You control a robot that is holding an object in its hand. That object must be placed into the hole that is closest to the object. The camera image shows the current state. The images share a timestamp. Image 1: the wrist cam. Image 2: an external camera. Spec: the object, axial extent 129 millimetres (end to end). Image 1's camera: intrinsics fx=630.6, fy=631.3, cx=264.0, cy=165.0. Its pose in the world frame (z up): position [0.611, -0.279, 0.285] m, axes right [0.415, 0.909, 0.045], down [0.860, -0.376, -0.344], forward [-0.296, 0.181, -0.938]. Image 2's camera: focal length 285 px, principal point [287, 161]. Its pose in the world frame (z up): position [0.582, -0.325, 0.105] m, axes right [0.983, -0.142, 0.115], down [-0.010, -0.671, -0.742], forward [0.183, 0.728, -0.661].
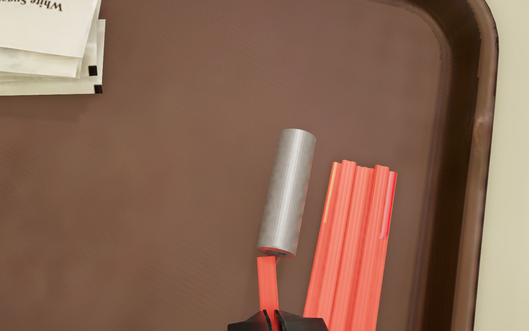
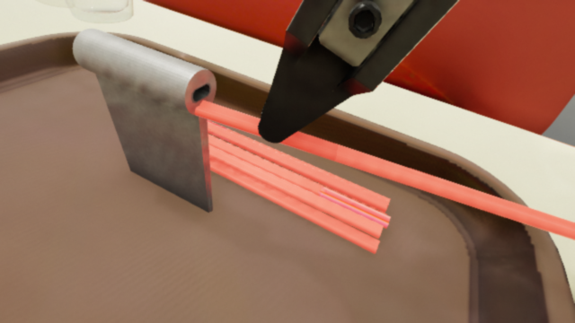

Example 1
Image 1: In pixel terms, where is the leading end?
[265, 256]

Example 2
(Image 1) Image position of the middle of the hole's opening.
[275, 252]

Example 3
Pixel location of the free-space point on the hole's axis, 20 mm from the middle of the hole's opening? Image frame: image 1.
[265, 307]

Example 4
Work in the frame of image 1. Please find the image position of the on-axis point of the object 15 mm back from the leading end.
[268, 298]

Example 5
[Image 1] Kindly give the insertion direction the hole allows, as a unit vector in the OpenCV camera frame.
[0.19, -0.92, 0.35]

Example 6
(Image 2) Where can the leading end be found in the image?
[199, 107]

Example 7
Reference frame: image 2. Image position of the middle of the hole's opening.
[201, 92]

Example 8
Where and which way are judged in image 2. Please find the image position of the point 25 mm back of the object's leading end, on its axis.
[279, 133]

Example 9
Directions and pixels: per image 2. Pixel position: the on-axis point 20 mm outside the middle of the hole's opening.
[258, 115]

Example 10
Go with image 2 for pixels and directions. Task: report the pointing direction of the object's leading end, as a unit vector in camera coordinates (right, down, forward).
[-0.95, -0.31, 0.00]

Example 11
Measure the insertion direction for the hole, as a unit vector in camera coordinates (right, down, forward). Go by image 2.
[-0.88, -0.38, 0.27]

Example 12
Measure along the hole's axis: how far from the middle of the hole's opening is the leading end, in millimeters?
1.6 mm

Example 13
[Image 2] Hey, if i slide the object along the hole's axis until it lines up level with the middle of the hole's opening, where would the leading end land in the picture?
[195, 105]

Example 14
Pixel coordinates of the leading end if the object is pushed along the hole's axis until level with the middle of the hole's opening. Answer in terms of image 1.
[266, 252]

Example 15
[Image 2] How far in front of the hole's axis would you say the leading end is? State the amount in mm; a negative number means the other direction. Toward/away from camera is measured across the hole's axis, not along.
0.7

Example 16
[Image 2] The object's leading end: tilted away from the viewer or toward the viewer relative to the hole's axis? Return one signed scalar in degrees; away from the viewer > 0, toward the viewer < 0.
-16

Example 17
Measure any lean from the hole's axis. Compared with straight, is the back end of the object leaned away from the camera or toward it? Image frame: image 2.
Away from the camera
